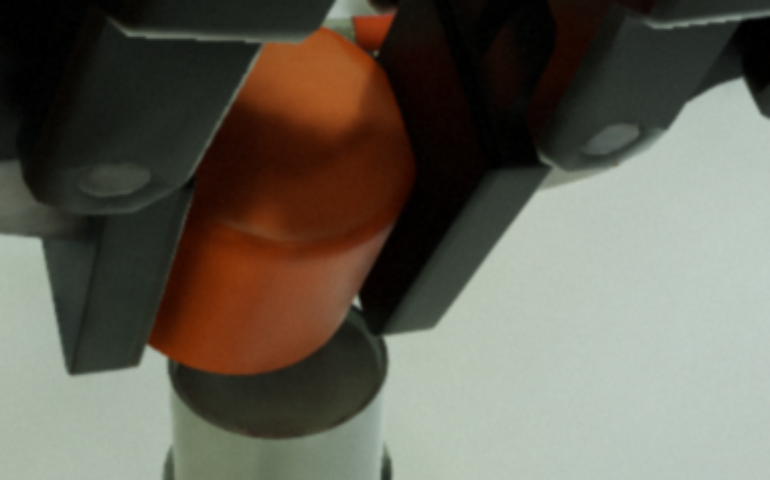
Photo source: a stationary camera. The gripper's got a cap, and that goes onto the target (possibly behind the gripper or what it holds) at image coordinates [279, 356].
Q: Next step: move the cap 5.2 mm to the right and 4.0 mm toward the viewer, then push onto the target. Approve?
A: Not yet. Tilt the cap's top 12° to the left and 19° away from the viewer, pivoting on its bottom. Then make that move, and guide it straight on.
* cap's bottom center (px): (228, 257)
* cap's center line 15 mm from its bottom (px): (257, 182)
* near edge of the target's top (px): (281, 439)
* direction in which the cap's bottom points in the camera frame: [-0.35, 0.47, 0.81]
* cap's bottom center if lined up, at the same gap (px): (279, 282)
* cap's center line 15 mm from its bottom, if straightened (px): (225, 143)
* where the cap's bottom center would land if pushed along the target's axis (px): (231, 332)
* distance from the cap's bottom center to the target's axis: 6.5 mm
